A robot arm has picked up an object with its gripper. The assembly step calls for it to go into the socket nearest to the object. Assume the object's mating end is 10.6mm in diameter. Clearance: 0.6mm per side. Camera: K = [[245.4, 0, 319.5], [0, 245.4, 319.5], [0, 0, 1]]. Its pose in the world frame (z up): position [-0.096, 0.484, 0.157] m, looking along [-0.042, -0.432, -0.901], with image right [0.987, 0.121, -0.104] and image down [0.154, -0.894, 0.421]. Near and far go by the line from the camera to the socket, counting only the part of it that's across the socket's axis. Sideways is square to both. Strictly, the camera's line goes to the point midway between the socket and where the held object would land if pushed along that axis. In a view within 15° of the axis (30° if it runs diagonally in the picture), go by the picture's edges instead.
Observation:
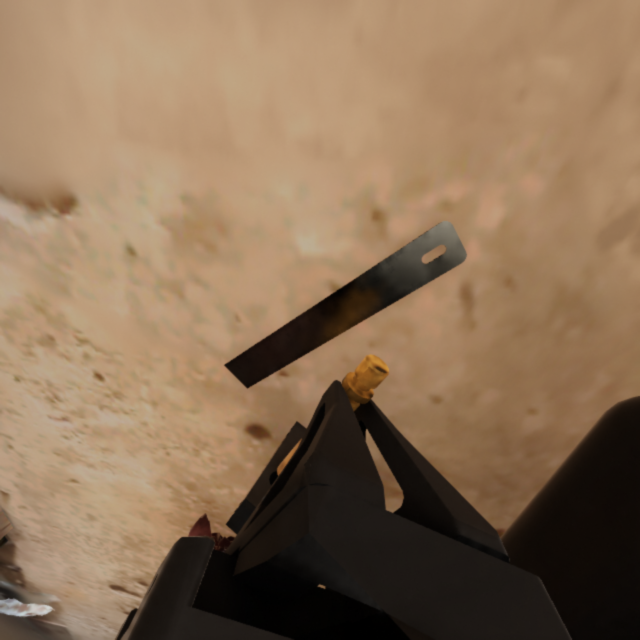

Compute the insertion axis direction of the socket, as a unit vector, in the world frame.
[-0.37, -0.93, 0.00]

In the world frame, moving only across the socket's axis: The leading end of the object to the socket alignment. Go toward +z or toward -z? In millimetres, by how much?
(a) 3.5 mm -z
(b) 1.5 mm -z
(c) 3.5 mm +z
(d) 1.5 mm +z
d

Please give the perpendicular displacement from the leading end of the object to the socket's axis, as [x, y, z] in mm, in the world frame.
[-0.7, 0.3, 1.5]
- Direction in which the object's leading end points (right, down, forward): [-0.49, 0.76, 0.43]
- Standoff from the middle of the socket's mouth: 9.1 mm
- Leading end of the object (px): [284, 471]
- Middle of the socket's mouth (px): [277, 480]
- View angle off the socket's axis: 34 deg

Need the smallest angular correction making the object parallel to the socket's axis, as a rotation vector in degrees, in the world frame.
[-1, 0, 1]

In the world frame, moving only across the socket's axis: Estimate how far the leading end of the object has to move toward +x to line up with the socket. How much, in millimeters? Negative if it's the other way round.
-0.7
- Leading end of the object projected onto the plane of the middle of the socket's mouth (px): [278, 478]
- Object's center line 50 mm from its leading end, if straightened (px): [319, 428]

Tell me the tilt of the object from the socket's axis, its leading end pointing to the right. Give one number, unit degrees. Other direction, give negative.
-1
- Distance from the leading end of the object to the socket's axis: 1.6 mm
